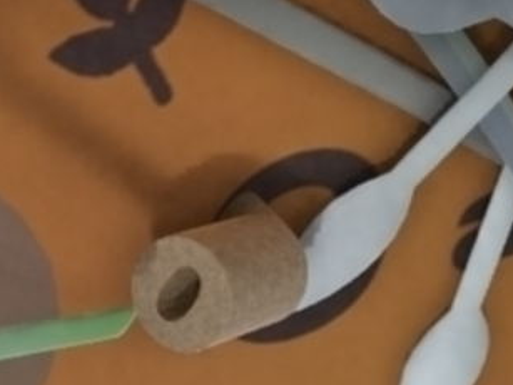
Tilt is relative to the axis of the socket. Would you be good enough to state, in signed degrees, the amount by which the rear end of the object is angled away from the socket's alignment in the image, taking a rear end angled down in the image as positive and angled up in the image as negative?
-4°

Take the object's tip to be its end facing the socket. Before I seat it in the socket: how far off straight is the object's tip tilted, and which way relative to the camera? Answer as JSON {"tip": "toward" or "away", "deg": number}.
{"tip": "away", "deg": 6}

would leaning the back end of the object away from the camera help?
yes

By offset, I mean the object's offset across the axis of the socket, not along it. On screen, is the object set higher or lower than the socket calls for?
lower

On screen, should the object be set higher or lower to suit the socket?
higher

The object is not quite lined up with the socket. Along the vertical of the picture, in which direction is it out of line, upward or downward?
Downward

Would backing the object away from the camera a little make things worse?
Yes
